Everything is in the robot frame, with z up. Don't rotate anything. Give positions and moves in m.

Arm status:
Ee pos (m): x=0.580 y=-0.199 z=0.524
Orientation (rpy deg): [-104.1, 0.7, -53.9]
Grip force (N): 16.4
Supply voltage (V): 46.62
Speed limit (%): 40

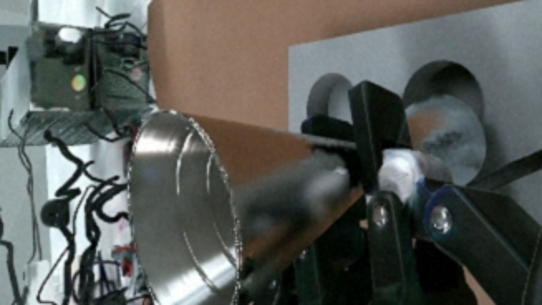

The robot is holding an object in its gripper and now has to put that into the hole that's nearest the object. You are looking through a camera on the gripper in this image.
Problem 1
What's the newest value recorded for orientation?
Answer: [-104.1, 0.7, -53.9]

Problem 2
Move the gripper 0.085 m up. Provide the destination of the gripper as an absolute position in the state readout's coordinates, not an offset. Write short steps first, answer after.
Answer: Now at x=0.580 y=-0.199 z=0.524
Move by x=0.000 y=0.000 z=0.085
x: 0.580 + 0.000 = 0.580
y: -0.199 + 0.000 = -0.199
z: 0.524 + 0.085 = 0.609
=> x=0.580 y=-0.199 z=0.609
